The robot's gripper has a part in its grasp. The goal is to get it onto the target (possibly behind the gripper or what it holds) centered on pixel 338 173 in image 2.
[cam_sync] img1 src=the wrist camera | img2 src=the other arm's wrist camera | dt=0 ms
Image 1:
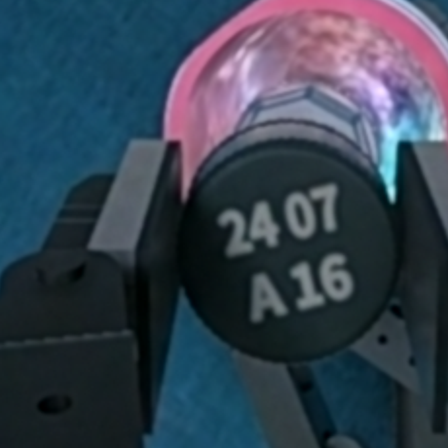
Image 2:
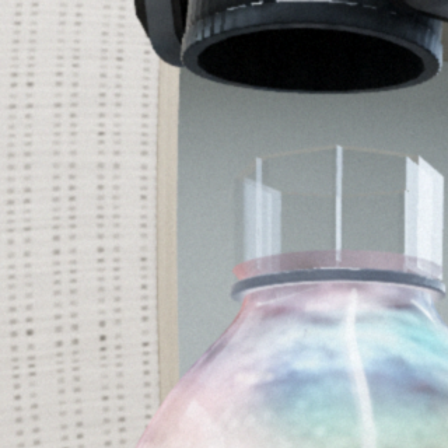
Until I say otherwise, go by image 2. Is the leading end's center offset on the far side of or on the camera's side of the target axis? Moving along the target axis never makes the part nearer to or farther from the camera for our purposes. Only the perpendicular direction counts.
Camera's side

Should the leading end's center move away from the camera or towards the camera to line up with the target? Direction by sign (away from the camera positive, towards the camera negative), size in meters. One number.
0.0042

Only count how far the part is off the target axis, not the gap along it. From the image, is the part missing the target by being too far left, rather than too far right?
Yes

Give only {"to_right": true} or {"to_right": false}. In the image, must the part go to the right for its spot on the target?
{"to_right": true}
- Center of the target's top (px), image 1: x=296, y=169
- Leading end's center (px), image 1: x=287, y=221
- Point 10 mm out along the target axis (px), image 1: x=291, y=178
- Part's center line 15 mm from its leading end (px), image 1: x=289, y=246
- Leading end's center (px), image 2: x=310, y=62
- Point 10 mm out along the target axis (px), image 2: x=339, y=108
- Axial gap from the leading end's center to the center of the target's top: 0.0154 m
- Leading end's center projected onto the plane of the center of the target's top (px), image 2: x=309, y=165
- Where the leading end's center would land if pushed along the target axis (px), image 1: x=296, y=204
